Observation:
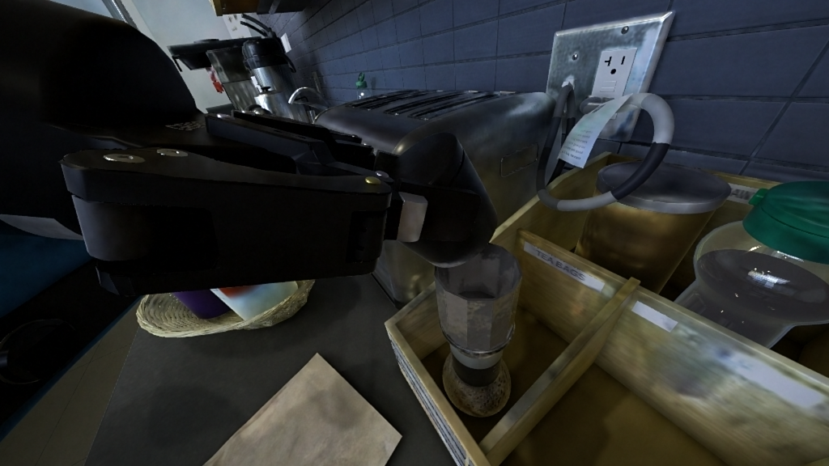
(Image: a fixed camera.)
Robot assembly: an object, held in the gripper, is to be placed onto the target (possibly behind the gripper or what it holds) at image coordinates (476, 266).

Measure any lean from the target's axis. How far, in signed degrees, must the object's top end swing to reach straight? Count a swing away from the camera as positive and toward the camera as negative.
+10°
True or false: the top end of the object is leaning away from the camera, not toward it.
False
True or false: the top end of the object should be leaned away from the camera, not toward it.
True
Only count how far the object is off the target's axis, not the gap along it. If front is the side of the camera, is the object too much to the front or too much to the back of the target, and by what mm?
Too much to the back, 16.3 mm.
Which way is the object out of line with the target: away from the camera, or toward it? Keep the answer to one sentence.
It is out of line away from the camera.
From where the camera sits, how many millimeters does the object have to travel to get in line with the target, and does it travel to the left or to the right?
9.6 mm, to the right
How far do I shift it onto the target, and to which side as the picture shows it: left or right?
9.6 mm to the right
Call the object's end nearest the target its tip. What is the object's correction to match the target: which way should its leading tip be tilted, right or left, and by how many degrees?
Left, 29 degrees
